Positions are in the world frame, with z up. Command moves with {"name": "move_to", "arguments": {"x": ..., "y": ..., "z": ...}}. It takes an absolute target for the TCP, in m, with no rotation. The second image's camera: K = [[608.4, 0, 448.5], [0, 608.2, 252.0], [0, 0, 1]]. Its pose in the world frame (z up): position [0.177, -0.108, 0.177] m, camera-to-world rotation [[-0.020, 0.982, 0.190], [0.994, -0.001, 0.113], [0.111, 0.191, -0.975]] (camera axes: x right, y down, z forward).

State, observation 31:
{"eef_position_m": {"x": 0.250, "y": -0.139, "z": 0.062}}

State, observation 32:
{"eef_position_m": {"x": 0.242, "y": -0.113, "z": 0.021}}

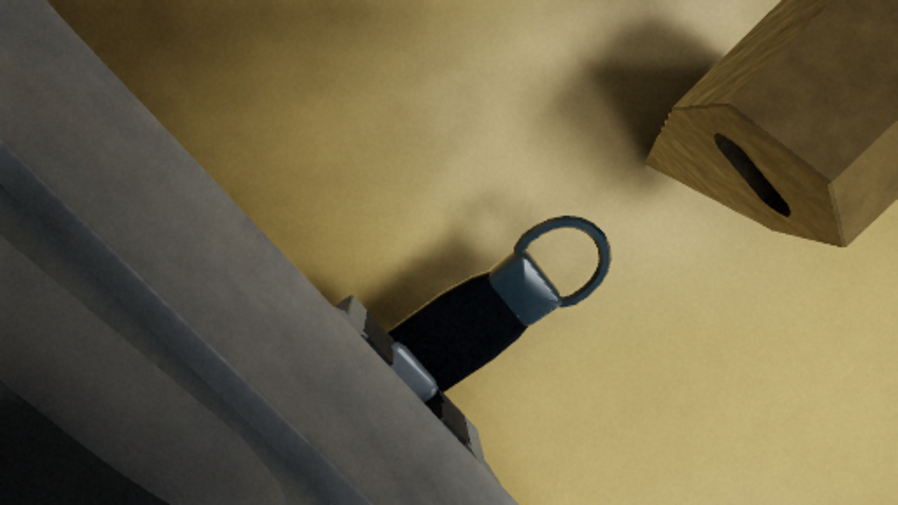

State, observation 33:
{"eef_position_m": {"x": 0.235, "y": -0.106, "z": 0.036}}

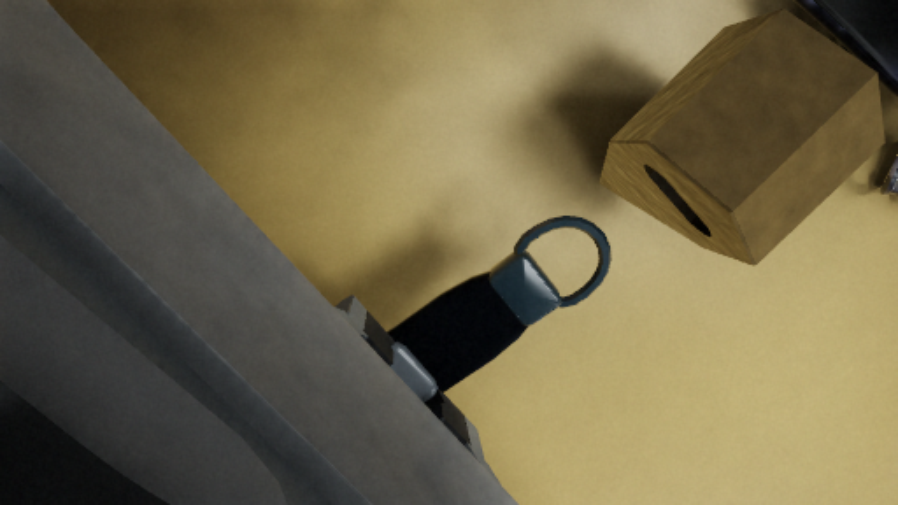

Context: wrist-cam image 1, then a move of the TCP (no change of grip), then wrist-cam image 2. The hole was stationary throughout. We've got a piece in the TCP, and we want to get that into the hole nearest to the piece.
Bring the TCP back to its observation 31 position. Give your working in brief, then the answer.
Now at {"x": 0.235, "y": -0.106, "z": 0.036}
Move by {"x": 0.015, "y": -0.033, "z": 0.026}
x: 0.235 + 0.015 = 0.250
y: -0.106 - 0.033 = -0.139
z: 0.036 + 0.026 = 0.062
Answer: {"name": "move_to", "arguments": {"x": 0.250, "y": -0.139, "z": 0.062}}
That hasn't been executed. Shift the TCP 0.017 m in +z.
{"name": "move_to", "arguments": {"x": 0.235, "y": -0.106, "z": 0.053}}
